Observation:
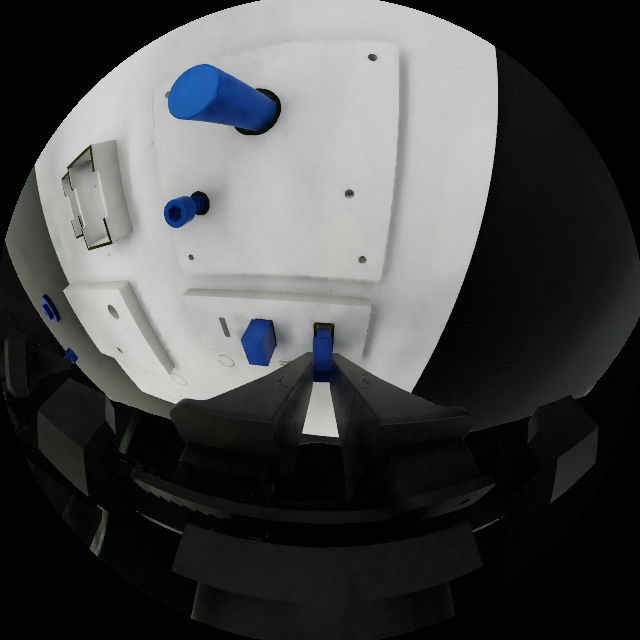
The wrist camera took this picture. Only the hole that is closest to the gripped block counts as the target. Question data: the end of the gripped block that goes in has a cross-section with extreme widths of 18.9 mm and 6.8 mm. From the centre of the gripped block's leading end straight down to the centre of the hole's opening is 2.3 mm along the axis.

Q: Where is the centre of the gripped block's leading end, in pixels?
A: [322, 340]

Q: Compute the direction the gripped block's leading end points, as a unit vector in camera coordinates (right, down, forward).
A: [0.02, -0.61, 0.79]

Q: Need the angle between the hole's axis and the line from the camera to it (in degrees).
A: 45°

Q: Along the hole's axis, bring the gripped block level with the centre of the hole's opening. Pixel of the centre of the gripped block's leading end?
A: [323, 337]

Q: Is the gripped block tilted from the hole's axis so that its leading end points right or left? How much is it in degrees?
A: left, 5°

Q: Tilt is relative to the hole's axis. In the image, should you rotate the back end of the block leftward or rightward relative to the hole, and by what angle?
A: Leftward, 5°

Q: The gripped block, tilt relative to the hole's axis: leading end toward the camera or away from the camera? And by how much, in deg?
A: away, 3°

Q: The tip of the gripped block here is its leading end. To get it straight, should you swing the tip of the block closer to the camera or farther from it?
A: closer
